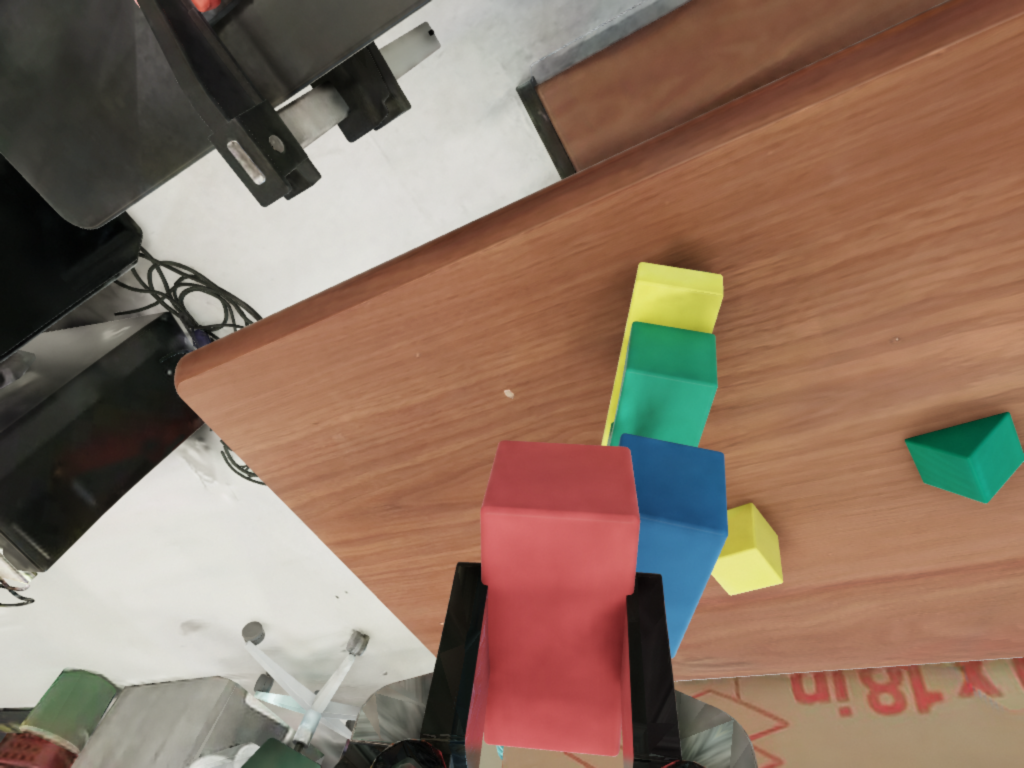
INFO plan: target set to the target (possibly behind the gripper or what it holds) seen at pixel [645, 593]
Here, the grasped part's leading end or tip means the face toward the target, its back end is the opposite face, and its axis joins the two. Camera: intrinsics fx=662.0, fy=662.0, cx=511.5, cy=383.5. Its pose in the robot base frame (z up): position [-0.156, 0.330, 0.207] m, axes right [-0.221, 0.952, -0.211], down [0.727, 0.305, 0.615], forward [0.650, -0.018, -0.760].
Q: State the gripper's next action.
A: Swing the grasped part's back end 5.9 degrees to the left and 17.3 degrees away from the viewer, pivoting on its leading end. Turn it 6.4 degrees clockwise, as seen from its back end. Move the grasped part 2.26 cm to the right and 2.63 cm away from the viewer. Then guide it straight on.
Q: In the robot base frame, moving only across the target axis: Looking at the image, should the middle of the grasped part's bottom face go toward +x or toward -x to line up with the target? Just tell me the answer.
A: +x
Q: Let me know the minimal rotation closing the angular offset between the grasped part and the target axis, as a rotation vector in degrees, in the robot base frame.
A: [2, 18, 0]
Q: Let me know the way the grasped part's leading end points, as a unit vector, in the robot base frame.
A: [0.31, -0.03, -0.95]
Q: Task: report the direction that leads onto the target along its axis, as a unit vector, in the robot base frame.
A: [0.00, 0.00, -1.00]
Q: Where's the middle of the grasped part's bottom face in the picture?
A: (559, 553)
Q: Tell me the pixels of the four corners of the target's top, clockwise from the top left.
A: (610, 510), (730, 535), (674, 661), (578, 639)
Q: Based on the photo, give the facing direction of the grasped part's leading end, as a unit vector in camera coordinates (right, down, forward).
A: [0.11, -0.37, 0.92]
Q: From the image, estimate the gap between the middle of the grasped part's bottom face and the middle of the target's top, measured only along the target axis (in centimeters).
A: 1.16 cm
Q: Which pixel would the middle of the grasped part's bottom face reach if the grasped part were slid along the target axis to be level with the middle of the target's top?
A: (566, 516)
